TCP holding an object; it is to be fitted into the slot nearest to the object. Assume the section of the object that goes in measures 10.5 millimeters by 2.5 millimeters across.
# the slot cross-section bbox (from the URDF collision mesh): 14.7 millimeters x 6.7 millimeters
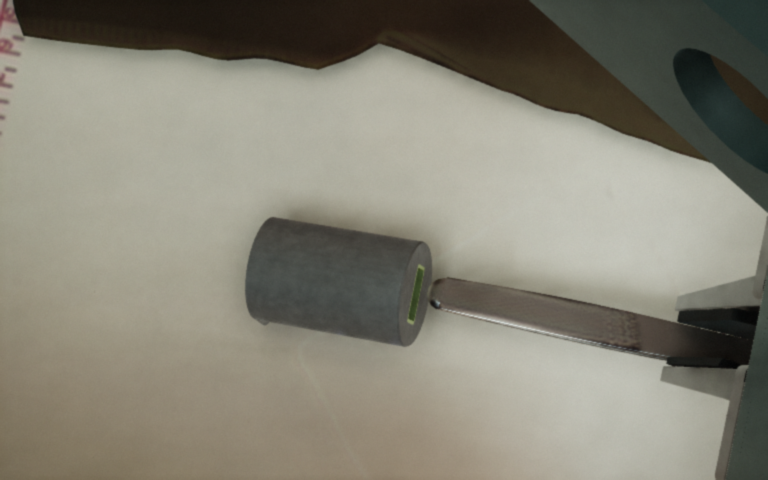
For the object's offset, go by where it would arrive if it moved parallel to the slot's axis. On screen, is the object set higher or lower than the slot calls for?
higher
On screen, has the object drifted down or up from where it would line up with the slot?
Up
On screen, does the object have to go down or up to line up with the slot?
Down
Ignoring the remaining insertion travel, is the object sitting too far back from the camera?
Yes.
